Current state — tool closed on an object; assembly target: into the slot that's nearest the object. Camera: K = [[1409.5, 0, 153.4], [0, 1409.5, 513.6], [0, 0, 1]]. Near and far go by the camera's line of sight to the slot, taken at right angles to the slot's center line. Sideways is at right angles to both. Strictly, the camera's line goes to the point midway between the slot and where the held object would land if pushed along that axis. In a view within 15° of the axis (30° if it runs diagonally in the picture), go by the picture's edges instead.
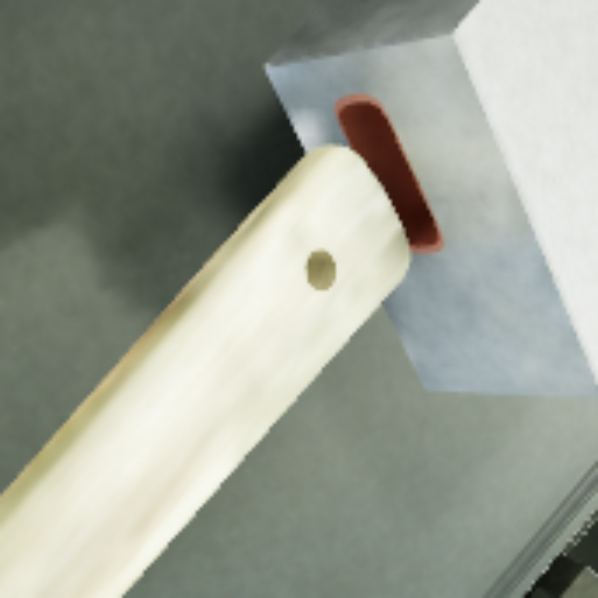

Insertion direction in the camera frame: [0.59, -0.69, 0.41]
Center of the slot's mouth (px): (390, 177)
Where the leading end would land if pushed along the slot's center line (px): (384, 184)
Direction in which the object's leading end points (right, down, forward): [0.59, -0.70, 0.42]
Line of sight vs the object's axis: 50.2 degrees
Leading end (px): (373, 196)
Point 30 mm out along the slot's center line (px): (287, 295)
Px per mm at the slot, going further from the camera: 4.2
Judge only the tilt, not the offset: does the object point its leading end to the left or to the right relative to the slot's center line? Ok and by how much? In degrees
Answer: 0.1 degrees left
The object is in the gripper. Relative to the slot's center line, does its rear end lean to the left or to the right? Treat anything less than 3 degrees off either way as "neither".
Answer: neither
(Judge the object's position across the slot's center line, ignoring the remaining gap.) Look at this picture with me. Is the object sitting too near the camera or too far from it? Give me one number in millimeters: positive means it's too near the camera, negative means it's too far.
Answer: -2.3 mm
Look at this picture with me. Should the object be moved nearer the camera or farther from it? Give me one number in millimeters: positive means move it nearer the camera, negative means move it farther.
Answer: +2.3 mm
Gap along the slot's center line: 0.0032 m
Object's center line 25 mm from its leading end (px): (288, 294)
